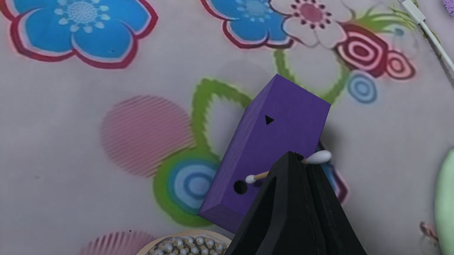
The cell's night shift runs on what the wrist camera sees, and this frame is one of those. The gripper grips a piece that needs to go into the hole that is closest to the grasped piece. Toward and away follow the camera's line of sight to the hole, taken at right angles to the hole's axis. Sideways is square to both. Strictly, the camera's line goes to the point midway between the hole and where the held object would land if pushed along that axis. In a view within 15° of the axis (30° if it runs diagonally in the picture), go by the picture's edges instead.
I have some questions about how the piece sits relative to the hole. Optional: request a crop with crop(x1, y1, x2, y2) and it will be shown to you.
crop(210, 140, 310, 240)
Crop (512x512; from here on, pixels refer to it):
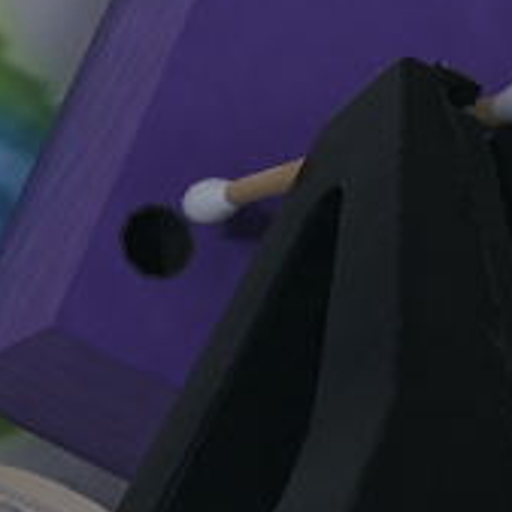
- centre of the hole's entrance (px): (156, 241)
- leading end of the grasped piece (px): (194, 206)
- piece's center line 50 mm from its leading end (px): (469, 122)
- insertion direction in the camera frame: [-0.29, 0.33, 0.90]
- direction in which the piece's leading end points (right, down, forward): [-0.32, 0.25, 0.91]
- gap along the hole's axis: 7.5 mm
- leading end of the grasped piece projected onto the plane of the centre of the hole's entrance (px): (168, 221)

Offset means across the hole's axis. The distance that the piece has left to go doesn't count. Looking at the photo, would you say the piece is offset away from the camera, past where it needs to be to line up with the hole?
Yes

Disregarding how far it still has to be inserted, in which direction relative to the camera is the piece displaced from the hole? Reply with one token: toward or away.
away

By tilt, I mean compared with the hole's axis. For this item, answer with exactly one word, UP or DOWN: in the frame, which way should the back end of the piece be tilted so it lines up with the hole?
UP
